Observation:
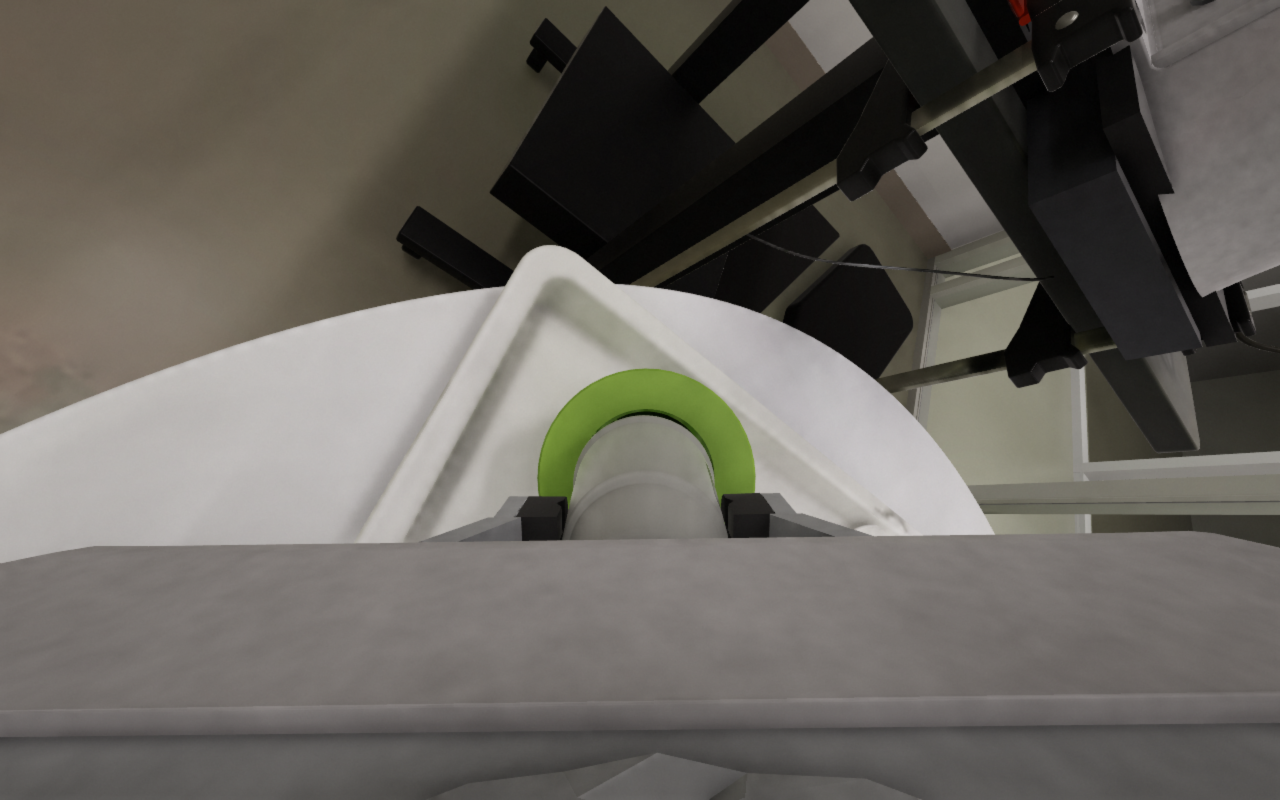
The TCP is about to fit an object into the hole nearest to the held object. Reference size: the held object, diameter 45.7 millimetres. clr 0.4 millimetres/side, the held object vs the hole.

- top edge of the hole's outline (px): [646, 409]
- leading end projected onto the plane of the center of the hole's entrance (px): [643, 481]
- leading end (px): [643, 483]
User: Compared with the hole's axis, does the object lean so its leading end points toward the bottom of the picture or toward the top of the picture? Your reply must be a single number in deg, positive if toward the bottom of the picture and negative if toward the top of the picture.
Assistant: -12
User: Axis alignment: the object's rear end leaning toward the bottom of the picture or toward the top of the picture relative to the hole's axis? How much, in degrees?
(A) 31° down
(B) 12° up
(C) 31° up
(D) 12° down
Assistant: D
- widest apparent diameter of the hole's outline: 137 px
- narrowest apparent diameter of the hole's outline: 135 px
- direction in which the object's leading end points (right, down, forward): [0.00, -0.16, 0.99]
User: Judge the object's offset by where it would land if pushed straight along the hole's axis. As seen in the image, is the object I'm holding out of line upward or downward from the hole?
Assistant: downward
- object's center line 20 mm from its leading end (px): [644, 505]
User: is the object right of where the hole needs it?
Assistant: no
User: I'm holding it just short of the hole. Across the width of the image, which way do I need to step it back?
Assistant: To the right.
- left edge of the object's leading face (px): [574, 483]
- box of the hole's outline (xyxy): [578, 409, 714, 546]
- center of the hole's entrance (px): [646, 477]
